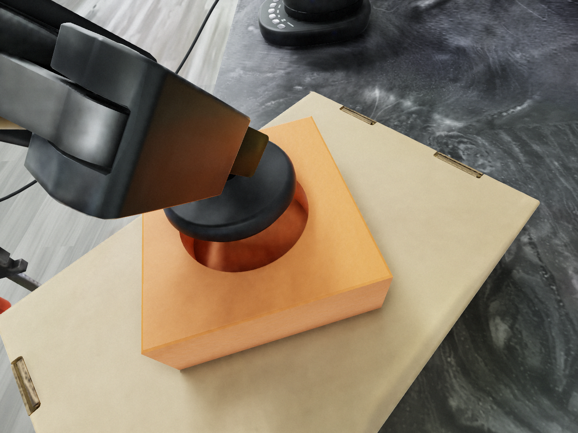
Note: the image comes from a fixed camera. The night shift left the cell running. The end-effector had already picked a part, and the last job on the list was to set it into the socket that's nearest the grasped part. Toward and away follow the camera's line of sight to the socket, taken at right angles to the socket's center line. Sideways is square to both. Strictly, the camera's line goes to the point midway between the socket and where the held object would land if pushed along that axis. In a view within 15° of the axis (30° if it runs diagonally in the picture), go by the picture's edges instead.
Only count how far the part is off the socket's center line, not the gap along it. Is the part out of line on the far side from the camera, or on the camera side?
On the far side from the camera, 9.8 mm.
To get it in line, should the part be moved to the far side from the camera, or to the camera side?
To the camera side, 9.8 mm.
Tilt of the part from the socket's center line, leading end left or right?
Left
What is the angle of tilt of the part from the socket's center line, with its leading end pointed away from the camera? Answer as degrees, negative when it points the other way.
-3
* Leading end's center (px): (232, 194)
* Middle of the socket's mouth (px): (243, 211)
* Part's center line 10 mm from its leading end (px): (228, 182)
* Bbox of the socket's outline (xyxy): [178, 164, 308, 272]
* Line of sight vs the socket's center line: 38°
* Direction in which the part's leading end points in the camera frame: [0.09, 0.61, 0.78]
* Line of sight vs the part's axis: 45°
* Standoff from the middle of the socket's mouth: 6.9 mm
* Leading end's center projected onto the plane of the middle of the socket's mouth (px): (235, 201)
